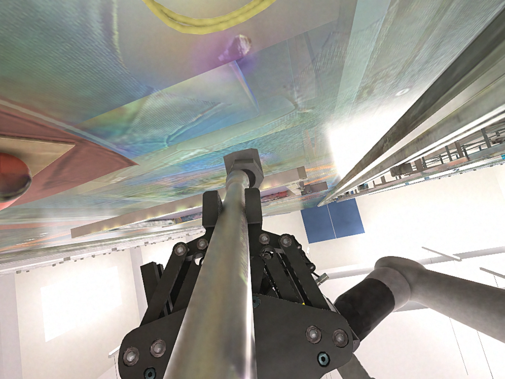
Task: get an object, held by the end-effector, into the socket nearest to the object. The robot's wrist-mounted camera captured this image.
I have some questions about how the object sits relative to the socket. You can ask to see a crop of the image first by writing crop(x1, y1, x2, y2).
crop(200, 140, 300, 240)
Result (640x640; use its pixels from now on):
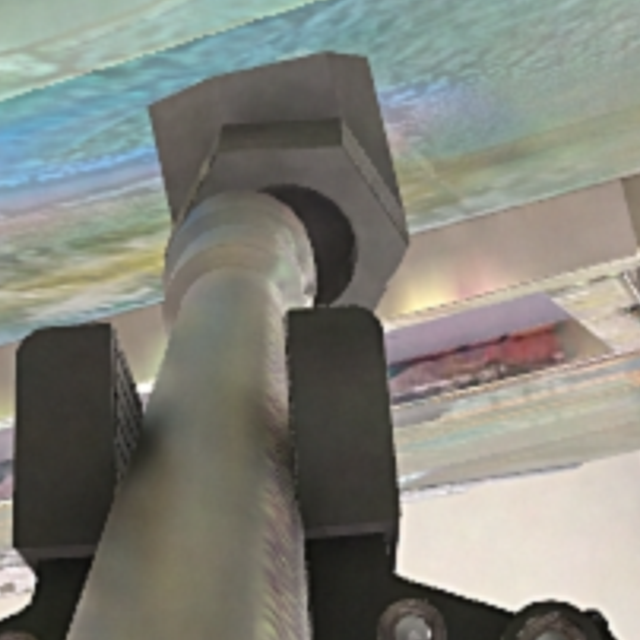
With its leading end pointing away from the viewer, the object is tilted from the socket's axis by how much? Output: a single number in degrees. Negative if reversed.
10.1
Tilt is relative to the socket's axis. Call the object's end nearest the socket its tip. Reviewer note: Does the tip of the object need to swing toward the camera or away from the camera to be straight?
The tip needs to swing 10.1° toward the camera.
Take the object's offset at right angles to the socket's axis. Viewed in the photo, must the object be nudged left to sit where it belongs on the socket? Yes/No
No
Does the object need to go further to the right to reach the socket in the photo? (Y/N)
Y
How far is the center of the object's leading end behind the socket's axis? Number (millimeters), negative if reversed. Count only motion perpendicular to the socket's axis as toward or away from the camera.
-0.1
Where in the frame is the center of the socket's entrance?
(286, 253)
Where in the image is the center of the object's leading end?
(242, 257)
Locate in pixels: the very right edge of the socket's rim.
(357, 260)
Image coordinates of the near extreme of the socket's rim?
(294, 184)
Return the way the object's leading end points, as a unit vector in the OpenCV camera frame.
[-0.04, -0.19, 0.98]
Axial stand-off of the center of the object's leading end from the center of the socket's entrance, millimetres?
5.5 mm
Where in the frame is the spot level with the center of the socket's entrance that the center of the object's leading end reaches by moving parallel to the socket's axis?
(244, 247)
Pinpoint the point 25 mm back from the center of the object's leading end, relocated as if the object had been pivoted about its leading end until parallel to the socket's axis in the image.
(235, 308)
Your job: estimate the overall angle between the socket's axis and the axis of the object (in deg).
10.1 degrees
